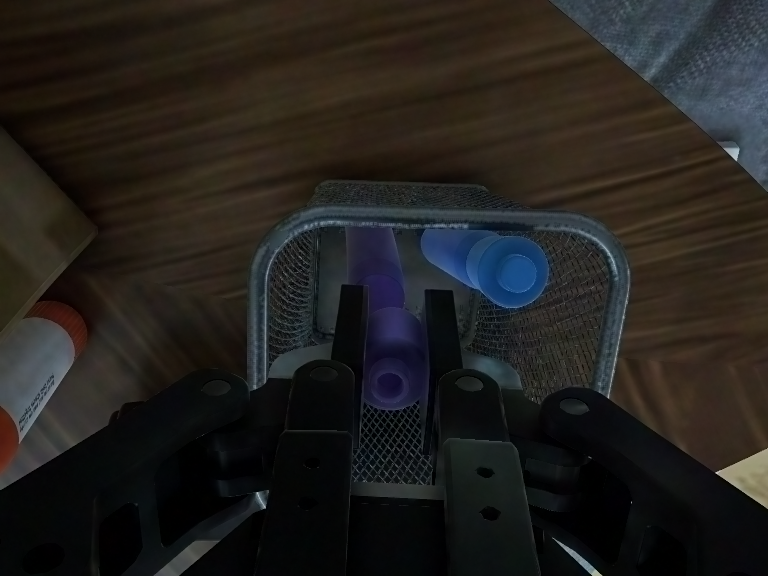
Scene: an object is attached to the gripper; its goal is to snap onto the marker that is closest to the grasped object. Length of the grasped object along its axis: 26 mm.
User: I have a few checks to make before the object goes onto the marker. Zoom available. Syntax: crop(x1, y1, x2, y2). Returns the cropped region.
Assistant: crop(330, 210, 530, 410)
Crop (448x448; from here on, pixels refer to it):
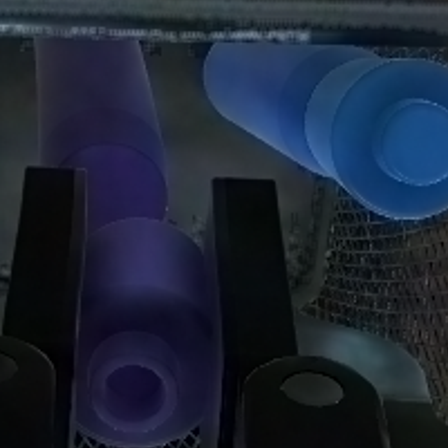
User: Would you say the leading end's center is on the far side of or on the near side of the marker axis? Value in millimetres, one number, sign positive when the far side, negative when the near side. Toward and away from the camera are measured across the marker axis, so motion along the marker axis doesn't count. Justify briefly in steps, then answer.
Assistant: Leading end at x=139, y=280, marker at x=106, y=201
Gap along the axis ≈ 28.2 mm
Pushed straight on, it lands at x=120, y=190
Its miss has a component of 8.4 px to the near side
Scale that way ≈ 7.41 px/mm
Offset = 8.4 / 7.41 = 1.1 mm
Final answer: -1.1
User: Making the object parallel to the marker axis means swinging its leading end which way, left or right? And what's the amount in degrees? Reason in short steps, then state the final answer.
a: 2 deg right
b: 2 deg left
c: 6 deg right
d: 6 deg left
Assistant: Leading end at x=139, y=280
20 mm back along its center line: x=136, y=364
If it were straight, that would be at x=156, y=361
The difference has a component of 20.1 px left
At about 9.99 px/mm, that's 20.1 / 9.99 = 2.0 mm
Its rear end leans asin(2.0 / 20) = 6° that way, so its leading end points right
Final answer: d
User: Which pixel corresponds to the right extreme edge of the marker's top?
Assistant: x=168, y=189
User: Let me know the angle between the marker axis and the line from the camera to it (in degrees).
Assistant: 22 deg
